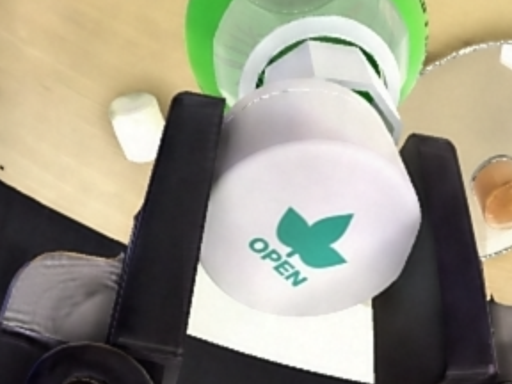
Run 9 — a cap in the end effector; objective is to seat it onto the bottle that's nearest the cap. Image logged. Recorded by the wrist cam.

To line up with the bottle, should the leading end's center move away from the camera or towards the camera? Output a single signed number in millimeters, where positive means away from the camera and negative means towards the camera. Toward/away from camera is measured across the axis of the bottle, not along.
-1
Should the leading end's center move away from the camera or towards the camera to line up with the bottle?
Towards
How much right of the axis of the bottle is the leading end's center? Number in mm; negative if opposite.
-5
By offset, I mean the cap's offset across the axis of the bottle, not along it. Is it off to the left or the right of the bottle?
left
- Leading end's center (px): (299, 163)
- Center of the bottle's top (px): (330, 143)
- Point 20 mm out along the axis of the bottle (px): (344, 218)
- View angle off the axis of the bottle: 31 degrees
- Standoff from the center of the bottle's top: 3 mm
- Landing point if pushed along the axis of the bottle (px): (298, 154)
